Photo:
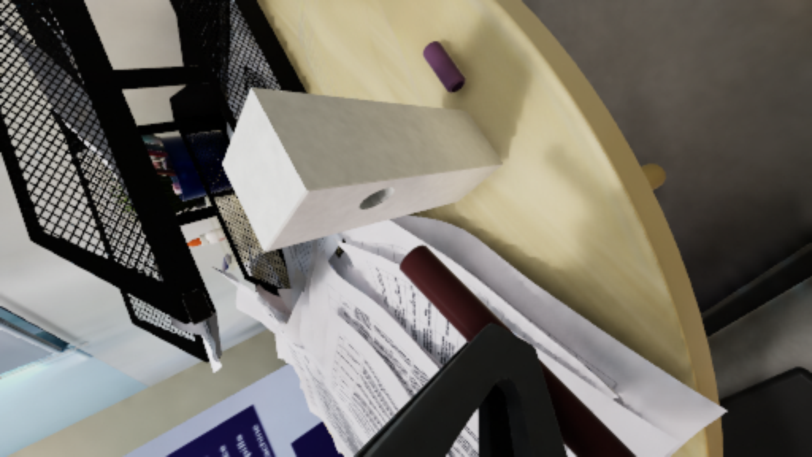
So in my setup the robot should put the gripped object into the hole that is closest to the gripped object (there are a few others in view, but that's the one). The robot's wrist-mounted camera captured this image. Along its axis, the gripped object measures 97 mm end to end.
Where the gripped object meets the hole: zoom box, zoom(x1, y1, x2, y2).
zoom(280, 90, 570, 380)
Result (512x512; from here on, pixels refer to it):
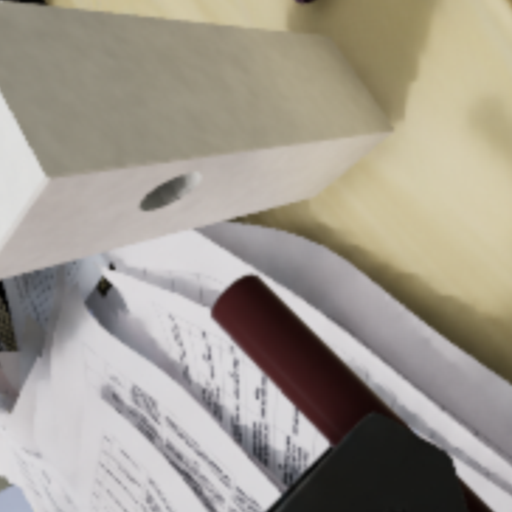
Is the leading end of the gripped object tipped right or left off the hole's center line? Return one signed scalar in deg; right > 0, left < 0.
-13
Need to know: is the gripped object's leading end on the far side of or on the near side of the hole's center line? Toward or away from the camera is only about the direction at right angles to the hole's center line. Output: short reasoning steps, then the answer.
Leading end at (229, 290), hole at (170, 192)
Gap along the axis ≈ 24.1 mm
Pushed straight in, it lands at (164, 181)
Its miss has a component of 11.9 px to the near side
Scale that way ≈ 1.72 px/mm
Offset = 11.9 / 1.72 = 6.9 mm
So: near side
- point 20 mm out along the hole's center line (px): (220, 277)
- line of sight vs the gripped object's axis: 78°
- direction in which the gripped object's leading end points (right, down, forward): [-0.68, -0.68, 0.27]
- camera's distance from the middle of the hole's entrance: 12.3 cm
